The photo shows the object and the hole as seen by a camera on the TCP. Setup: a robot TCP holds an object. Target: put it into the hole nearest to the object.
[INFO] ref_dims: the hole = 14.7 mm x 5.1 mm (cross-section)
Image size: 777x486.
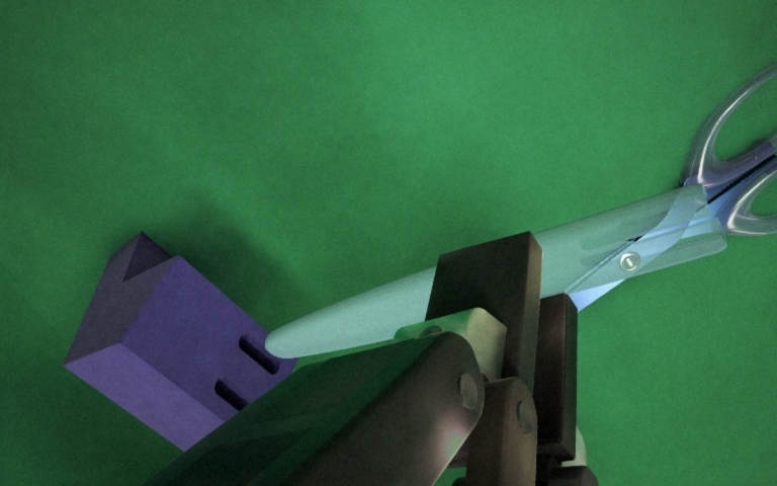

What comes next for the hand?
Tilt the object's tail end 10° towards the camera, pivoting on its leading end. Roll it 3° clockwise, as seen from its tail end. Move the object 0.8 mm down in the image. Then guide it straight in.

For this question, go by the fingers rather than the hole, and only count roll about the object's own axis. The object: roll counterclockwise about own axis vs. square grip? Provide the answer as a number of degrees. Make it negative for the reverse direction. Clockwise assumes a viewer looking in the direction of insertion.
0
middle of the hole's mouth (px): (259, 354)
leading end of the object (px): (268, 348)
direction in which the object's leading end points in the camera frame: [-0.82, 0.29, 0.49]
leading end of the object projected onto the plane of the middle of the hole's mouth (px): (259, 351)
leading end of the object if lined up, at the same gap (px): (268, 351)
